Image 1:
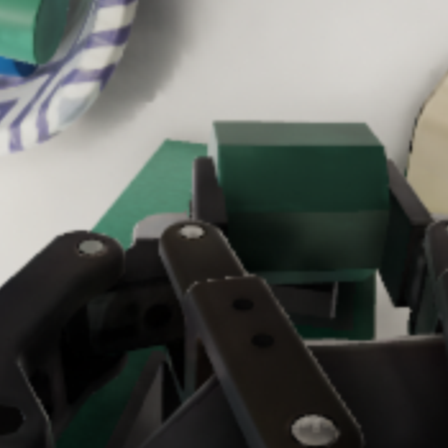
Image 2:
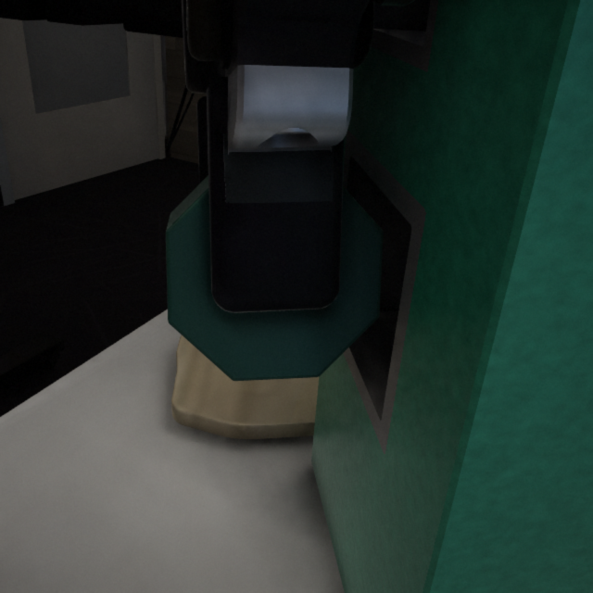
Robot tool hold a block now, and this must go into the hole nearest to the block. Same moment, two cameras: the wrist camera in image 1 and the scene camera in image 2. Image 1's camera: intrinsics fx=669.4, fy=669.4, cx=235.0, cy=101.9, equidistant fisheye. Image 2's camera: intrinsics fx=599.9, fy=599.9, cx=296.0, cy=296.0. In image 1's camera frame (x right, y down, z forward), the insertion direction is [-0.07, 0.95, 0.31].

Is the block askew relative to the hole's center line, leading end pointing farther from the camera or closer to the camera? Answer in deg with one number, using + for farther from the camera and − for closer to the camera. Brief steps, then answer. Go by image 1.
If it were straight, the block would be seen about 58° from end-on
It's seen about 58° from end-on
Its tail end leans 58 - 58 = 0°
Final answer: 0

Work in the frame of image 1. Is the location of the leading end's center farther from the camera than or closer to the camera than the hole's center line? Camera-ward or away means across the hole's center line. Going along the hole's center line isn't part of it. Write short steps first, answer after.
Image 1: leading end at (284, 267), hole at (261, 264)
Image 2: leading end at (352, 258), hole at (364, 279)
Let g be the gap along the axis, d the offset away from image 1's camera, and s the offset to the right in image 1
s ≈ 6.1 mm
In image 1 it looks -0.2 mm out along the axis: 0.85 g + 0.52 d - 0.01 s = -0.2
In image 2 it looks -4.4 mm across the axis (down is positive): 0.92 d - 0.39 s = -4.4
Solving: g = 1.2 mm, d = -2.2 mm
Final answer: Closer

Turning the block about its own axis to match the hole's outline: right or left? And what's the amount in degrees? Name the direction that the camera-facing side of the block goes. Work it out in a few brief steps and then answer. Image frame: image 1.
Across its leading end, its midline runs from (208, 268) to (356, 264)
Matched to the hole, that would run from (210, 256) to (358, 276)
So it's rolled about 17° right
Final answer: Left, 17°

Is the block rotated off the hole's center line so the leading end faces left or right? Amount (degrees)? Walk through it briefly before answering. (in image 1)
Leading end at (284, 267)
30 mm back along its center line: (294, 164)
If it were straight, that would be at (296, 163)
The difference has a component of 1.5 px left
At about 4.06 px/mm, that's 1.5 / 4.06 = 0.4 mm
Its tail end leans asin(0.4 / 30) = 1° that way, so its leading end points right
Final answer: Right, 1°

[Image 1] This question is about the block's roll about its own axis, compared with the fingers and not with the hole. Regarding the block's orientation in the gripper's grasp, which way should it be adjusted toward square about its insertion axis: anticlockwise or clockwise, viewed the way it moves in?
Clockwise

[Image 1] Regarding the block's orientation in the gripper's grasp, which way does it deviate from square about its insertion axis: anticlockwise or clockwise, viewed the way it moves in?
Anticlockwise

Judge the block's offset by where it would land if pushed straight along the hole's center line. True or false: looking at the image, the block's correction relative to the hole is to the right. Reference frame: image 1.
False

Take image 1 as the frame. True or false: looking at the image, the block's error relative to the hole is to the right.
True
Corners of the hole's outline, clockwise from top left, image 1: (202, 219), (342, 239), (334, 318), (165, 291)
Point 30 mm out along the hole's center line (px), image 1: (271, 162)
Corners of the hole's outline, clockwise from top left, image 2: (350, 154), (412, 226), (381, 422), (334, 312)
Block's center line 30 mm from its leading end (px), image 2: (210, 260)
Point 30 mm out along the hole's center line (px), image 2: (217, 282)
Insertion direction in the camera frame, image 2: [0.99, -0.03, 0.17]
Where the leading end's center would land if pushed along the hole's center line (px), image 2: (357, 258)
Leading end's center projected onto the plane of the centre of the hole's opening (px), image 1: (283, 270)

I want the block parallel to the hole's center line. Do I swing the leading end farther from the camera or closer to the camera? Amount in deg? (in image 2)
Closer, 1°
